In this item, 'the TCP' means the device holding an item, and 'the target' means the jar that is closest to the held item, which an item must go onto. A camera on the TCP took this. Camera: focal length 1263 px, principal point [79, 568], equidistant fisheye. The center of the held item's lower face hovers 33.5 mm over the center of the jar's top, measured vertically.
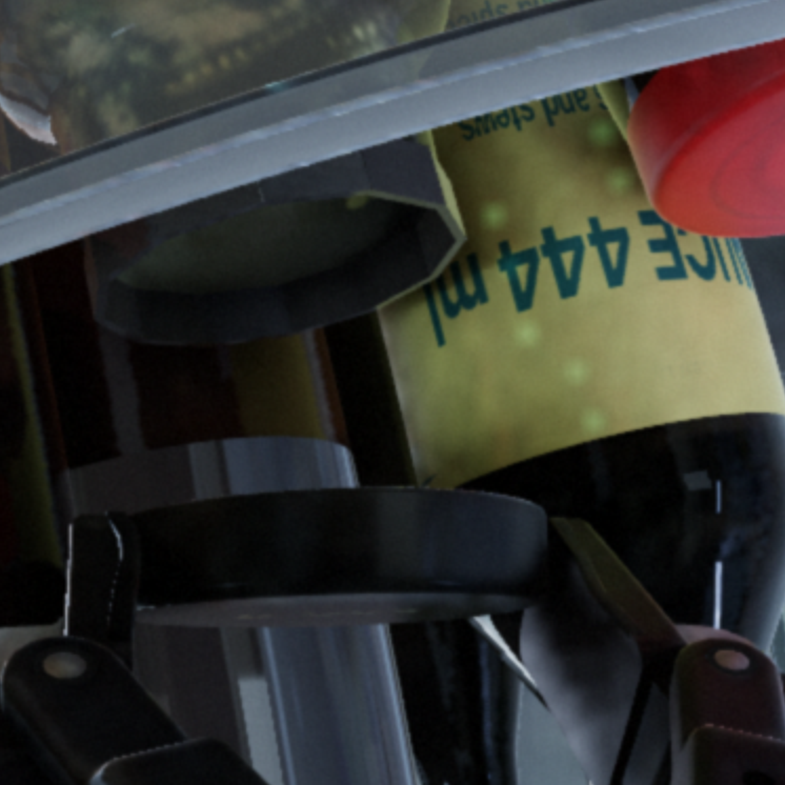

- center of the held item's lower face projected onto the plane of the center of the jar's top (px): [280, 293]
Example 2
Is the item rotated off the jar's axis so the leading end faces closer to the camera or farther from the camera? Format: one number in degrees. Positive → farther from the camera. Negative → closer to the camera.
-0.9
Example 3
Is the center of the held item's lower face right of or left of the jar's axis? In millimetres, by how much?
left, 0.4 mm
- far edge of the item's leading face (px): [334, 550]
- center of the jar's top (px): [280, 279]
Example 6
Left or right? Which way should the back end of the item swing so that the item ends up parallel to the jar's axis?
right
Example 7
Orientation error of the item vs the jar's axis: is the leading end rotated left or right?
right
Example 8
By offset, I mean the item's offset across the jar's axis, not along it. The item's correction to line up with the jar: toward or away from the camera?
Toward
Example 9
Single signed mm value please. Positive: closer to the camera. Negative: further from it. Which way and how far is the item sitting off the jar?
-5.4
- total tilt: 8.9°
